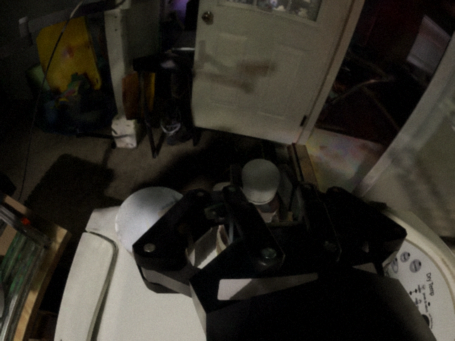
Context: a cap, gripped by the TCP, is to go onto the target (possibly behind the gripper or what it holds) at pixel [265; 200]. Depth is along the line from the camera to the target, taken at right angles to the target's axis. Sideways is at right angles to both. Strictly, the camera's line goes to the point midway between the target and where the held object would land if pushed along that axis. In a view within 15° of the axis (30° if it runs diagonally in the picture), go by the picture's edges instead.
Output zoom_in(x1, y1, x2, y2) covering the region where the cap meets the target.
zoom_in(200, 150, 300, 250)
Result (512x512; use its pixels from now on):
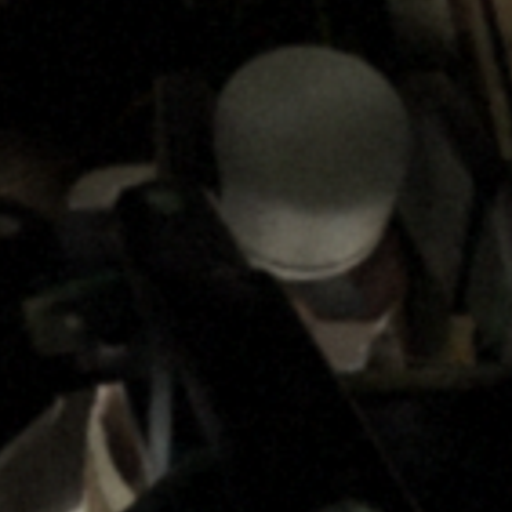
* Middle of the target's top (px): (338, 259)
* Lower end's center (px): (296, 192)
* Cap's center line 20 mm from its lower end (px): (317, 126)
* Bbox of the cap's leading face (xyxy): [201, 111, 389, 279]
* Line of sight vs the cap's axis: 30°
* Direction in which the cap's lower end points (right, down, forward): [-0.04, 0.54, 0.84]
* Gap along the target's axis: 9.9 mm
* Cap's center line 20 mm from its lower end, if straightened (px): (328, 112)
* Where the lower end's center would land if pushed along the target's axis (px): (281, 227)

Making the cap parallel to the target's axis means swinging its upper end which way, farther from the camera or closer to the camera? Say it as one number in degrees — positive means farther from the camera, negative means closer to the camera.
9

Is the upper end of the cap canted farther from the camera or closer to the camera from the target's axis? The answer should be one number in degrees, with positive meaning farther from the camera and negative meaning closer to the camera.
-9

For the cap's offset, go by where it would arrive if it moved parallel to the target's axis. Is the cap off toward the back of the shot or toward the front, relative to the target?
Toward the back

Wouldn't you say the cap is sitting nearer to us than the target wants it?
No

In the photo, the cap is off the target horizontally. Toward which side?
The left side

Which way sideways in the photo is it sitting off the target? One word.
left
